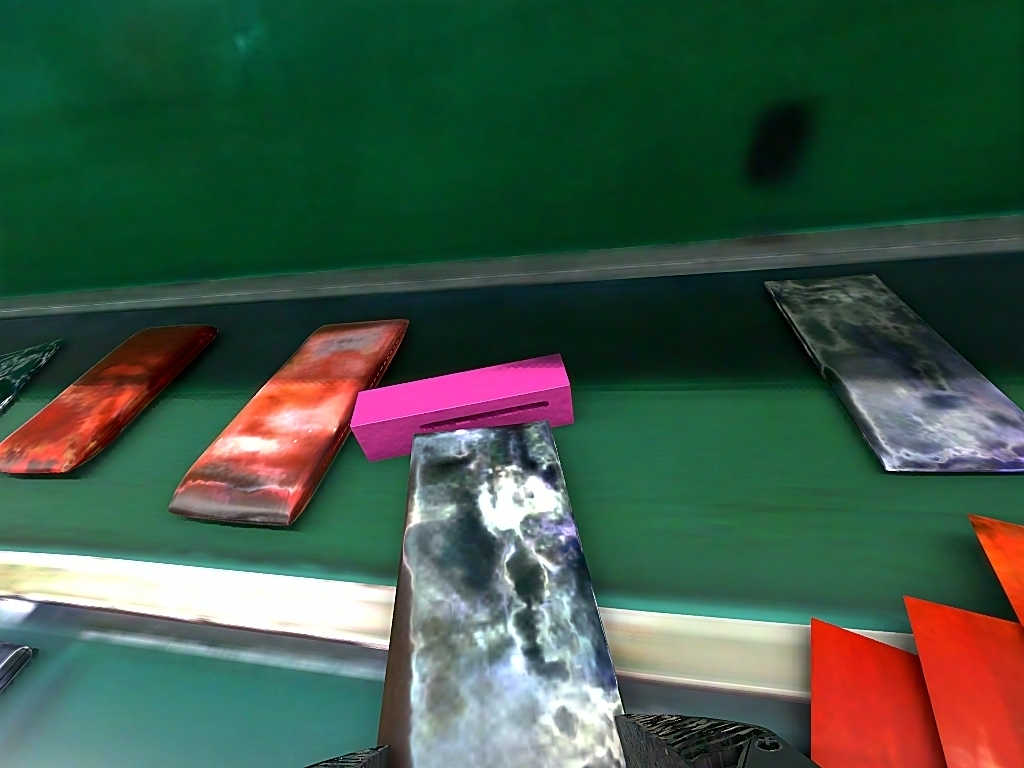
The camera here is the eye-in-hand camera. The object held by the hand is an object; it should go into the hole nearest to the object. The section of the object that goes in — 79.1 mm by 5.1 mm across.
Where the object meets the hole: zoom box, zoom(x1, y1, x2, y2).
zoom(150, 158, 760, 768)
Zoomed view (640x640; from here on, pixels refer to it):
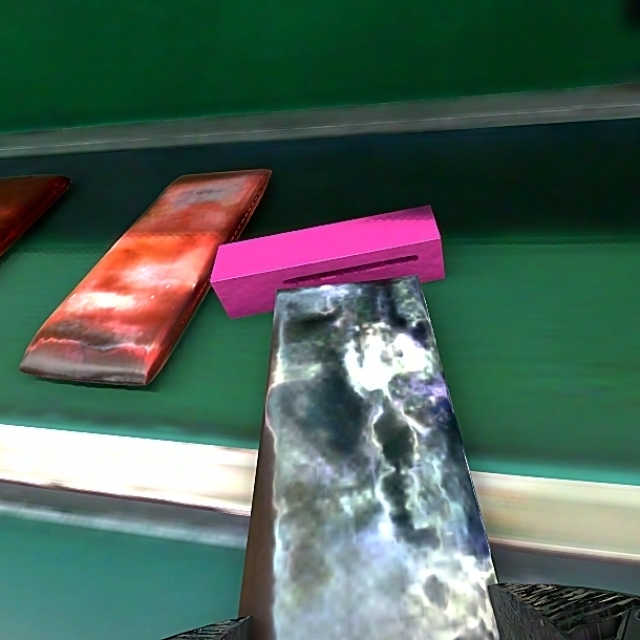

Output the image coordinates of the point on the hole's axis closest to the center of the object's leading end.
[351, 284]

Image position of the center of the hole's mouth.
[350, 270]

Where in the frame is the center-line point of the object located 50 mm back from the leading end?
[353, 352]

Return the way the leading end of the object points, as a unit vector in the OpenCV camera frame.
[-0.10, -0.58, 0.81]

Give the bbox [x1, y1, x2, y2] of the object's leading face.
[276, 273, 418, 290]

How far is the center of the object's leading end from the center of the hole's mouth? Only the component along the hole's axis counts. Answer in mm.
12 mm

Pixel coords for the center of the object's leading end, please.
[348, 282]

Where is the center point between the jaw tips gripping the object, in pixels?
[373, 610]

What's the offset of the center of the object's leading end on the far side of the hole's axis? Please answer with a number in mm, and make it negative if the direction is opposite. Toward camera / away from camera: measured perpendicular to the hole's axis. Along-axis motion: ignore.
-2

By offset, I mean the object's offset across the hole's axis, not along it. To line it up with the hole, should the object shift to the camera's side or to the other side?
the other side

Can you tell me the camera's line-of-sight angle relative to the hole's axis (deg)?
42.7 deg

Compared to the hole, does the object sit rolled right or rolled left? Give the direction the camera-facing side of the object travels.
right

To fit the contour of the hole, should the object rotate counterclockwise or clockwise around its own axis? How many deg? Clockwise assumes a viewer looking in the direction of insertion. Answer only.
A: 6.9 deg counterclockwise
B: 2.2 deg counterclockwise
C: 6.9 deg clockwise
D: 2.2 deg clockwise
A

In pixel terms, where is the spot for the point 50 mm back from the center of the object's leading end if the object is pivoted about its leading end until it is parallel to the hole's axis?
[353, 356]

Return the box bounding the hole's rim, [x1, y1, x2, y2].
[282, 256, 418, 285]

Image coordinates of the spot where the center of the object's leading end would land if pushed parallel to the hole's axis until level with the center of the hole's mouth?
[347, 268]
